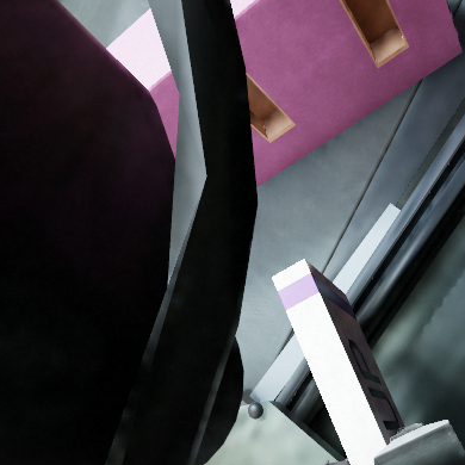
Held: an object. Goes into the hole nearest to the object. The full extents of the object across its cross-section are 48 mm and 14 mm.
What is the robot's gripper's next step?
Swing the object's tail end 4.5° left, pivoting on its leading end. Turn it 7.5° counterclockwise, as seen from its tail end. Move the object 7.5 mm away from the camera. Then slide it straight in.

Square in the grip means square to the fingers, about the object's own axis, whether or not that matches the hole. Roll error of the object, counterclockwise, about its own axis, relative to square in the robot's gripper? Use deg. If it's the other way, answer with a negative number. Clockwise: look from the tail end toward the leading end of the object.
+0.1
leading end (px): (312, 286)
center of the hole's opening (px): (250, 102)
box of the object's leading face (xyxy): [271, 258, 345, 308]
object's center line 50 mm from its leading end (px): (361, 398)
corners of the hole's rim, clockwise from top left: (201, 78), (229, 56), (292, 123), (268, 139)
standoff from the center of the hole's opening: 98.2 mm
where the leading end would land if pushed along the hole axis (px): (245, 90)
